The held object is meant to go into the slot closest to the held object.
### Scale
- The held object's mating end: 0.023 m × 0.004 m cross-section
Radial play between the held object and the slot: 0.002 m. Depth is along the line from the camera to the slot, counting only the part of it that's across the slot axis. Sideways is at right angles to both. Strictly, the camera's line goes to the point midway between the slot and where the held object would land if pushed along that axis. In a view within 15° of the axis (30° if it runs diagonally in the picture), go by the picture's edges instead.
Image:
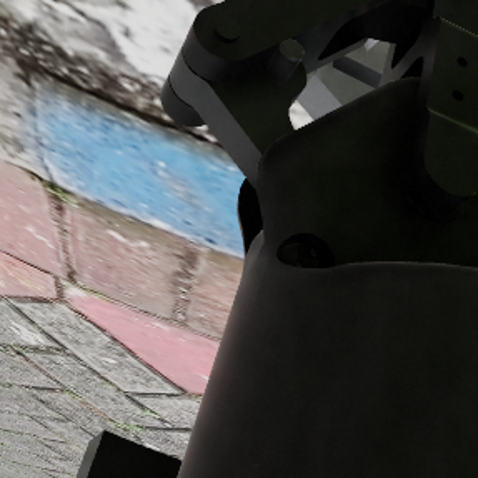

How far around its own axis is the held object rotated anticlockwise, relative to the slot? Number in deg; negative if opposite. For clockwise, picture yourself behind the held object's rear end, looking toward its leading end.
-11
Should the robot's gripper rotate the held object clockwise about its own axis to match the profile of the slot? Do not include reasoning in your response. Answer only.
no
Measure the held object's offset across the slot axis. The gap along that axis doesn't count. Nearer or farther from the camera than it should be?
nearer
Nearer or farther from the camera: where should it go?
farther
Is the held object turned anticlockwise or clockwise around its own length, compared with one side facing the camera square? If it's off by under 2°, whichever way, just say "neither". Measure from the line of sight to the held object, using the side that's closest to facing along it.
anticlockwise
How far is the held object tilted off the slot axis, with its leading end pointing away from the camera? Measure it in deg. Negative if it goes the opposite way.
5
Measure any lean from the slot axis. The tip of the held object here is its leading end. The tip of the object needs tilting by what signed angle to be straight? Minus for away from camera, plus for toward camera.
+5°
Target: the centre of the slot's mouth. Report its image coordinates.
(365, 74)
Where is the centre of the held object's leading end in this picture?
(382, 57)
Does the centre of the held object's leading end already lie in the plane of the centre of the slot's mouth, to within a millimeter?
no
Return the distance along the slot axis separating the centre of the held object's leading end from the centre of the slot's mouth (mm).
15
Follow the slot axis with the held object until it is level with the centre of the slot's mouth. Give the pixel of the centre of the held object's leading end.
(362, 78)
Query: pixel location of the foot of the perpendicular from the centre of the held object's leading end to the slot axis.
(384, 53)
